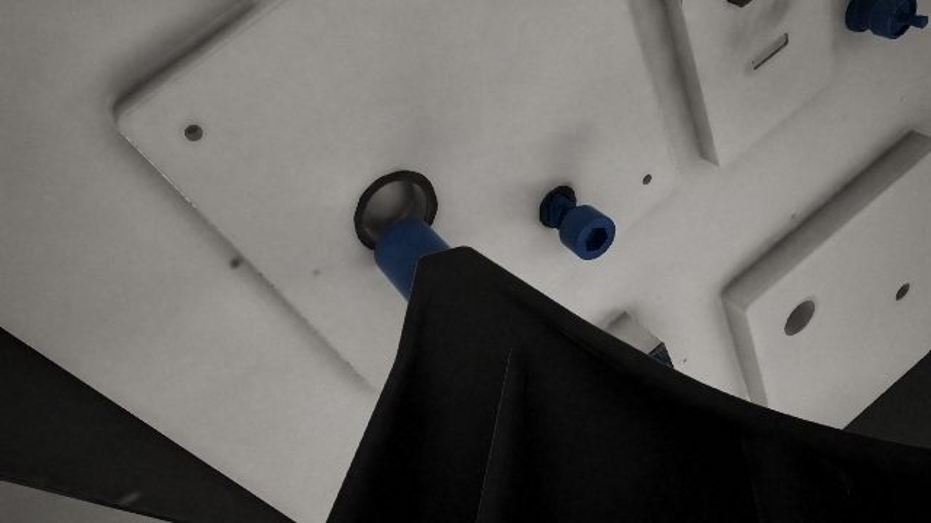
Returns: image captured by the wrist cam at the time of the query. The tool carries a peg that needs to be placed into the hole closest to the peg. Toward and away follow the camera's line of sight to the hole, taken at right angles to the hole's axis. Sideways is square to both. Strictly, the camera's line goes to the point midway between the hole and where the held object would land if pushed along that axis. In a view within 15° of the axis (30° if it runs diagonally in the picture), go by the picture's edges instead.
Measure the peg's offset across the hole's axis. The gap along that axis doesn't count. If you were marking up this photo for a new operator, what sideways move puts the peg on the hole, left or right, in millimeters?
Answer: Right, 4.2 mm
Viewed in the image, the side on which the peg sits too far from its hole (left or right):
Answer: Left
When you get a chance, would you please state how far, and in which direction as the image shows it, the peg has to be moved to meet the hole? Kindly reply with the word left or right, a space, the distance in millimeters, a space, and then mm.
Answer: right 4.2 mm
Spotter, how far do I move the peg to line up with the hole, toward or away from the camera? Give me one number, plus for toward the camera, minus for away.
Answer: +5.5 mm
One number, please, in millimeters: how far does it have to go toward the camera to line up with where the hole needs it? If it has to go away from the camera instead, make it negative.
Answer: +5.5 mm
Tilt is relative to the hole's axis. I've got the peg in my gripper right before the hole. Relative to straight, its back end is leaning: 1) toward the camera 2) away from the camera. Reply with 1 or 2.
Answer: 2
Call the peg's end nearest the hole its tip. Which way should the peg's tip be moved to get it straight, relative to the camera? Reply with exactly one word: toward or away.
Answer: away
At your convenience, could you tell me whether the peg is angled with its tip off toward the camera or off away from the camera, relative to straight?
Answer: Toward
